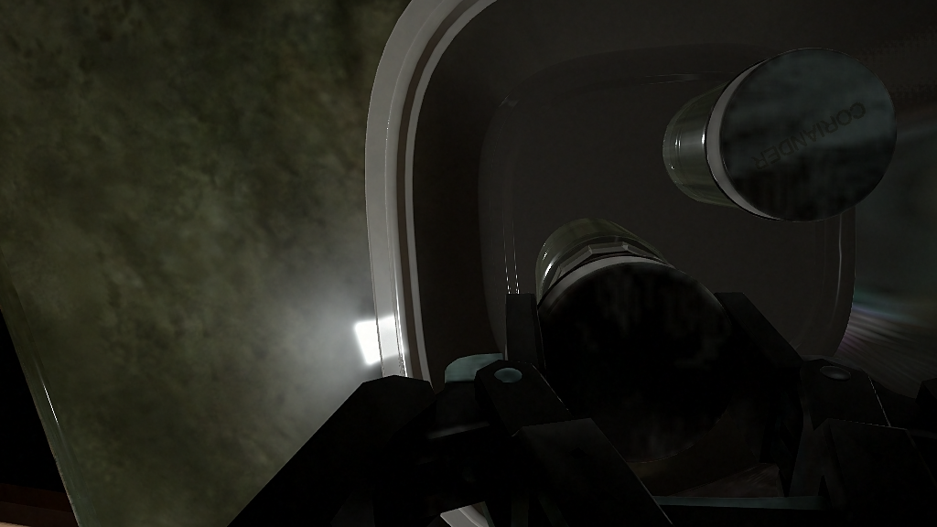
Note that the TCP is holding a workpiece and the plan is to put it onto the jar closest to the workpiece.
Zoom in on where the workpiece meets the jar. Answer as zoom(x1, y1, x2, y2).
zoom(450, 200, 730, 480)
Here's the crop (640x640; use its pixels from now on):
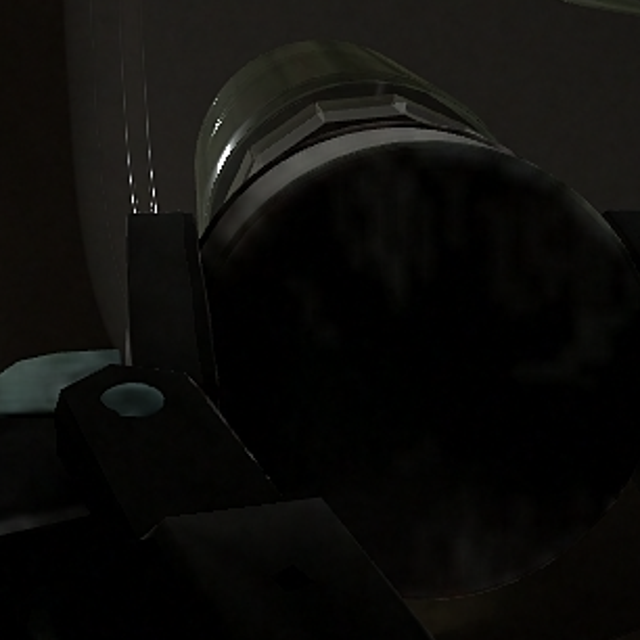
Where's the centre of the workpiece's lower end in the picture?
(394, 342)
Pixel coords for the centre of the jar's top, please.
(376, 260)
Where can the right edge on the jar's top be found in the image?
(540, 263)
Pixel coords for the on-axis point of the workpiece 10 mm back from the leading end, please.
(414, 365)
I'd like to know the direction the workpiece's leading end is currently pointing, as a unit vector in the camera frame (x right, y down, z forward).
[0.03, -0.10, 0.99]
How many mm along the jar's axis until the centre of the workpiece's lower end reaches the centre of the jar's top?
Unclear when looking along the axis: roughly 11 to 32 mm. A look from the side would settle it.
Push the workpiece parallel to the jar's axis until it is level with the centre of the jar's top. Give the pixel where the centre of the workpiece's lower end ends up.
(362, 280)
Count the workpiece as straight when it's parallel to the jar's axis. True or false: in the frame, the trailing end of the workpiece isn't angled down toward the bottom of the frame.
True
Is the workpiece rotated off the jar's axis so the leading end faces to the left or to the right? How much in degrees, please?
Left, 3 degrees
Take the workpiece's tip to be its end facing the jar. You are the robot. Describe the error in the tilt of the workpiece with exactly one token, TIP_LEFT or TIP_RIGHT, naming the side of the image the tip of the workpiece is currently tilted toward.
TIP_LEFT
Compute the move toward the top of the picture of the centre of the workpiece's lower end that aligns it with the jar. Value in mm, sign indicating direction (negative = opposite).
2.4
